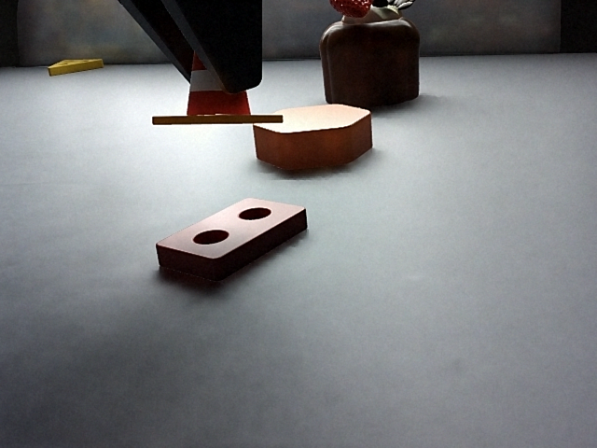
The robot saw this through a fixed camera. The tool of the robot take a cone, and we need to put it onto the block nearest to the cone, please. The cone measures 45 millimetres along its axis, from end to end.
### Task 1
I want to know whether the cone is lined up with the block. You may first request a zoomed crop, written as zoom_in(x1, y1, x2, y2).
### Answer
zoom_in(50, 40, 320, 310)
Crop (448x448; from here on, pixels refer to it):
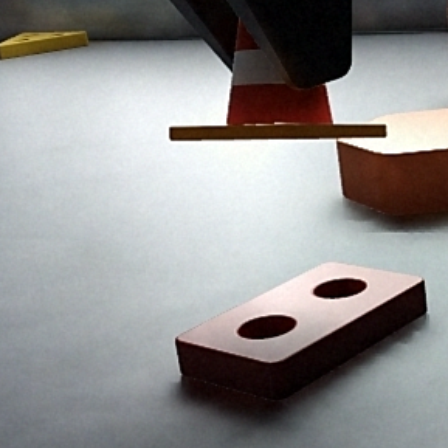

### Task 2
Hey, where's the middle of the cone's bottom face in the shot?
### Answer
(280, 139)

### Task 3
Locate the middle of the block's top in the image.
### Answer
(304, 306)

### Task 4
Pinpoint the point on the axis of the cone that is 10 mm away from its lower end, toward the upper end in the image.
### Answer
(278, 82)

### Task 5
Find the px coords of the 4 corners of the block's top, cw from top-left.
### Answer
(168, 339), (326, 259), (428, 276), (276, 365)

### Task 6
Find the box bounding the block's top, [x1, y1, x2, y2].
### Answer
[168, 259, 428, 365]

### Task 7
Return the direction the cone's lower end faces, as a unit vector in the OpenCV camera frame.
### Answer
[0.01, 0.99, 0.15]

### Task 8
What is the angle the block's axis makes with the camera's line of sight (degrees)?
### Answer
68.8 degrees

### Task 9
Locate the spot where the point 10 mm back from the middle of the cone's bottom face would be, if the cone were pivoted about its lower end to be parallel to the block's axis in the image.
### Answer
(272, 83)

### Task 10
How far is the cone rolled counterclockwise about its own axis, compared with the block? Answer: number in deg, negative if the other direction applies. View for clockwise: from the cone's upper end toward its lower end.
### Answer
4.0

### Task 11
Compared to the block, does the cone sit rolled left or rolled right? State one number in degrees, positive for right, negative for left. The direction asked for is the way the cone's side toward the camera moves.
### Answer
4.0

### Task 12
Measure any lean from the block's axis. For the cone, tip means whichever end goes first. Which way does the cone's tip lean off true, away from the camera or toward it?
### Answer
Toward

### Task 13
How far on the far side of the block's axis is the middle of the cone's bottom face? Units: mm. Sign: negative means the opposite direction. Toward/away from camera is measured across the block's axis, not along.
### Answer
7.0

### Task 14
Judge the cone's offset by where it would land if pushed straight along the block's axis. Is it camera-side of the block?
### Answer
No.
